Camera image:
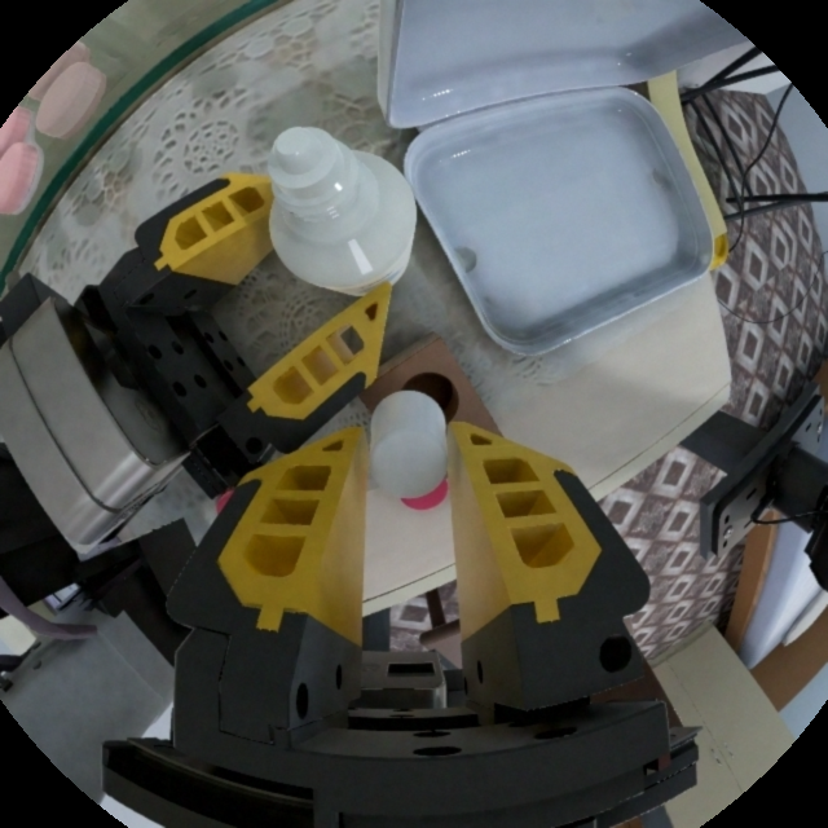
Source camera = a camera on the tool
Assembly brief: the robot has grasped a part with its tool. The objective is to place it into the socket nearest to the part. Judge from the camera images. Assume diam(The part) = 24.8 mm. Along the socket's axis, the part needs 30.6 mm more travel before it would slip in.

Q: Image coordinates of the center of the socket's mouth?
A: [428, 402]
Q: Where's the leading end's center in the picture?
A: [408, 426]
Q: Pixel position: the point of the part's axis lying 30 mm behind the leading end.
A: [408, 465]
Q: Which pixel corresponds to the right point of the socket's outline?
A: [458, 396]
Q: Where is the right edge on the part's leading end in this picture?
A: [444, 419]
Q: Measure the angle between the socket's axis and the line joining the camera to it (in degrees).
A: 16.7 degrees
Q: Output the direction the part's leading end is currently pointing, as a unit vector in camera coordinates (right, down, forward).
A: [-0.02, -0.29, 0.96]
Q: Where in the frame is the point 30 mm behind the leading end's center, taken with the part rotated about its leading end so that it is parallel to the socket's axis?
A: [411, 467]
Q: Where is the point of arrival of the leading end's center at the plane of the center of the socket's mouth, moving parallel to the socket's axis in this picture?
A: [406, 401]
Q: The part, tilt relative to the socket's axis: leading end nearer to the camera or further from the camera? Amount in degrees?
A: Further, 1.1 degrees
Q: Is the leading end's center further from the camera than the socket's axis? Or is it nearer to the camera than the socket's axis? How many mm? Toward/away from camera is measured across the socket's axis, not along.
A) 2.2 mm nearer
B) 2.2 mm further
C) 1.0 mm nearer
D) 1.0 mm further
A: A
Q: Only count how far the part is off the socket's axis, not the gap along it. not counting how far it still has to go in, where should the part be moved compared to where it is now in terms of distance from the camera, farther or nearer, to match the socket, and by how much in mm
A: farther, 2.2 mm
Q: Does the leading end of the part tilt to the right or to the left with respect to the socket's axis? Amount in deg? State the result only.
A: Right, 1.2 degrees
